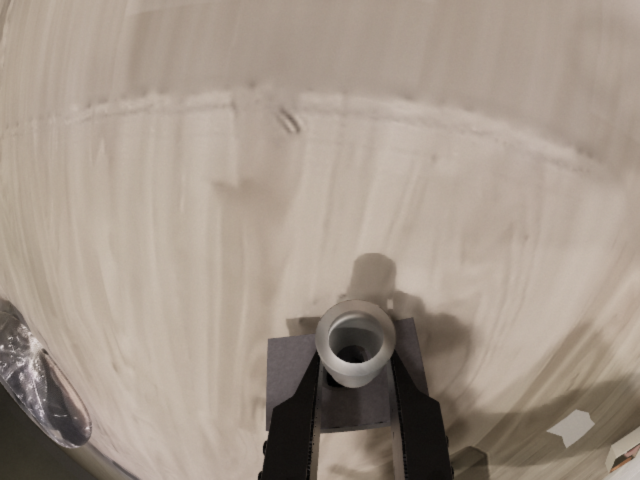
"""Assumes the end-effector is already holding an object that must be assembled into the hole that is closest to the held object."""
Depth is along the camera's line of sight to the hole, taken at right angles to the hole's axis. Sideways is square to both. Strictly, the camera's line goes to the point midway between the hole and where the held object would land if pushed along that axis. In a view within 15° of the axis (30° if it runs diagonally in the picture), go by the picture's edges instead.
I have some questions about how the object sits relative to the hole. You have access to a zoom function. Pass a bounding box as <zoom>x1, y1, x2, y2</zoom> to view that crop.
<zoom>270, 260, 460, 450</zoom>
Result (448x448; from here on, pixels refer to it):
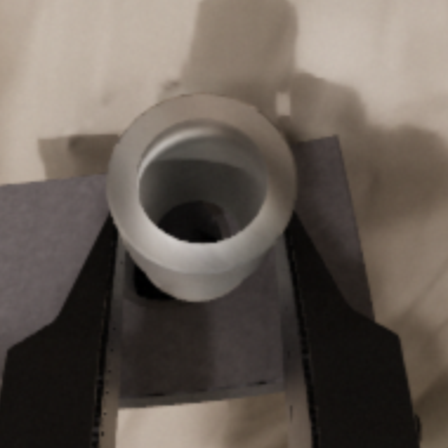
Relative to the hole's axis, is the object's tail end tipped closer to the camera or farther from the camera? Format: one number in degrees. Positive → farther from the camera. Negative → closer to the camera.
-9
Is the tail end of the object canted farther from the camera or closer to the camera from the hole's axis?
Closer
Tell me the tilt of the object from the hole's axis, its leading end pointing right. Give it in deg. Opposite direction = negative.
-5
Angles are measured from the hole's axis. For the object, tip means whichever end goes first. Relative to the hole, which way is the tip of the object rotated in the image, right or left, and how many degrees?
Left, 5 degrees
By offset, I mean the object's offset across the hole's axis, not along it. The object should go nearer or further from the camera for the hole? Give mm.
Further, 10 mm.
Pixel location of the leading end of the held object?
(197, 244)
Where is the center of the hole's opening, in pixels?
(165, 245)
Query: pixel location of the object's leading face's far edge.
(170, 194)
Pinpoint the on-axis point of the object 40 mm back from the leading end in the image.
(202, 183)
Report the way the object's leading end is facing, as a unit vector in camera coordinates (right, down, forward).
[0.09, 0.56, 0.82]
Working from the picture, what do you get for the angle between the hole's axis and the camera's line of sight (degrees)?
19 degrees
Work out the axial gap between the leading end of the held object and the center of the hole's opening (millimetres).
23 mm
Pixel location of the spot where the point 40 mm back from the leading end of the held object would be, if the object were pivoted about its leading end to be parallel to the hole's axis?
(156, 154)
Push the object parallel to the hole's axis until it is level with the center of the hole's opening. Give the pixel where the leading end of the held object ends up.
(211, 275)
